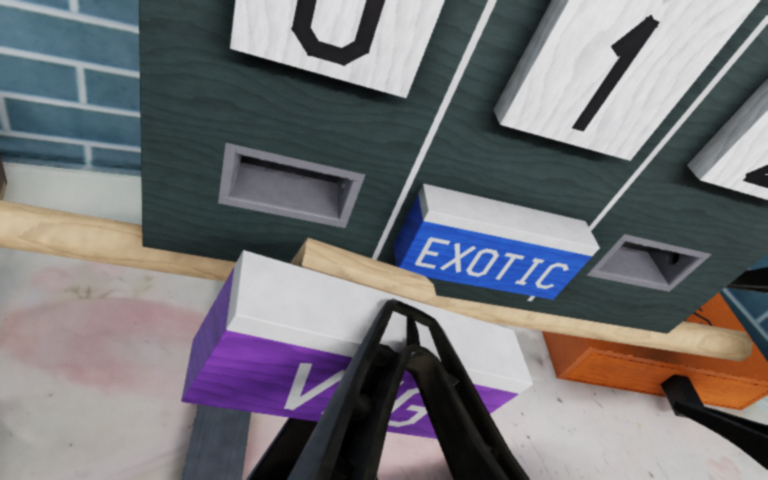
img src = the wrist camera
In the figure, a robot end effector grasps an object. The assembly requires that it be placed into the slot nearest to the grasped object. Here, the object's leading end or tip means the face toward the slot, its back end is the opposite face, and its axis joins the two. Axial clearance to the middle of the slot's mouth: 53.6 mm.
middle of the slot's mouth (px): (290, 188)
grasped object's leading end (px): (356, 274)
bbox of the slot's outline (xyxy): [230, 154, 352, 219]
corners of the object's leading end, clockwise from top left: (306, 235), (427, 275), (397, 306), (281, 273)
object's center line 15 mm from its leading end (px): (360, 317)
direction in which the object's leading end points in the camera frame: [-0.12, -0.70, 0.70]
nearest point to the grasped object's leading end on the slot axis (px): (277, 302)
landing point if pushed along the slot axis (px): (352, 162)

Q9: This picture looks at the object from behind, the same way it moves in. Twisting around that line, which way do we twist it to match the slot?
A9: Counterclockwise.

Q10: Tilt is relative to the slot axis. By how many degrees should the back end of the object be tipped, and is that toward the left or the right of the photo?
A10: 3°, toward the left.

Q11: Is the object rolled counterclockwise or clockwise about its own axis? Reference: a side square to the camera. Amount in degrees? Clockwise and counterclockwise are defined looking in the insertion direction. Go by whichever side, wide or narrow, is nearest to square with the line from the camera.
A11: clockwise, 33°

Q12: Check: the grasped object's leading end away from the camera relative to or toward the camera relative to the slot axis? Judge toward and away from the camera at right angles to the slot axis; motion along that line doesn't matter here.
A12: toward

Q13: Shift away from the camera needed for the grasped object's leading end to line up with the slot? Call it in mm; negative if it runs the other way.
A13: 14
